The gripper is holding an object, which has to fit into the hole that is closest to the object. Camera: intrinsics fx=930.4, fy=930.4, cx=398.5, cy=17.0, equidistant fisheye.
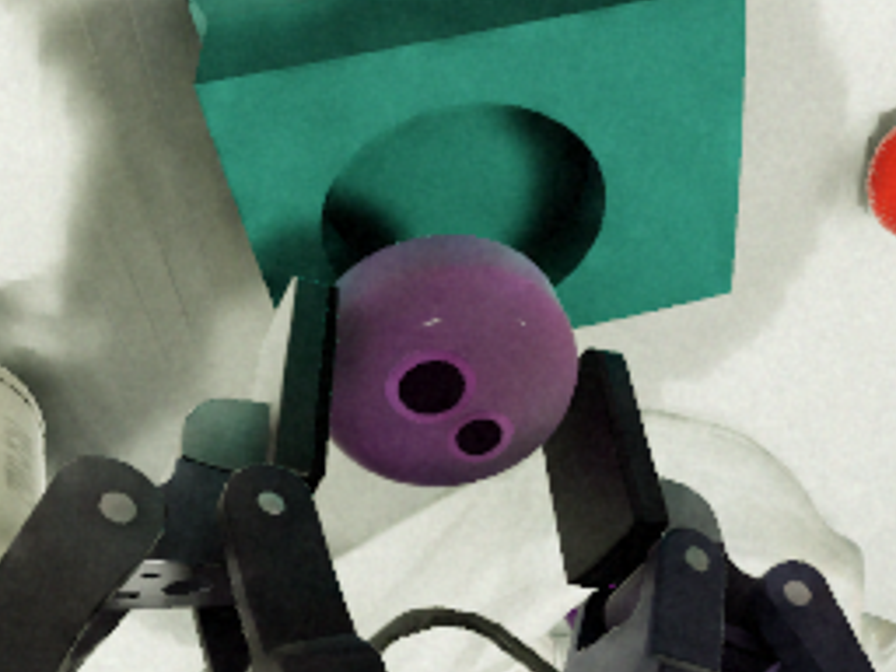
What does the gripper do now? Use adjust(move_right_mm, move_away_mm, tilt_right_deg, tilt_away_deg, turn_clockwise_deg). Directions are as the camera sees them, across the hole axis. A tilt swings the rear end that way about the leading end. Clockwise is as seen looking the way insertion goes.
adjust(8.5, -15.1, -4, 14, 0)
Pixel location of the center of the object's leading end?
(435, 343)
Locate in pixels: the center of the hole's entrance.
(464, 222)
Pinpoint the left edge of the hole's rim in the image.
(320, 244)
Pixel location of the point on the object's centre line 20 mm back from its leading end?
(452, 413)
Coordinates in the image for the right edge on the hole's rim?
(606, 197)
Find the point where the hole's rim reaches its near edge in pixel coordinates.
(447, 104)
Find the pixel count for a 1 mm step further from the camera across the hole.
4.2
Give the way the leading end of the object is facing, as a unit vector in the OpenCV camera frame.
[-0.11, -0.25, 0.96]
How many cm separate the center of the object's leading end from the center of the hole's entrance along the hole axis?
1.37 cm
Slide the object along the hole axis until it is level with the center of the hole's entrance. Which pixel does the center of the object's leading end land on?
(427, 289)
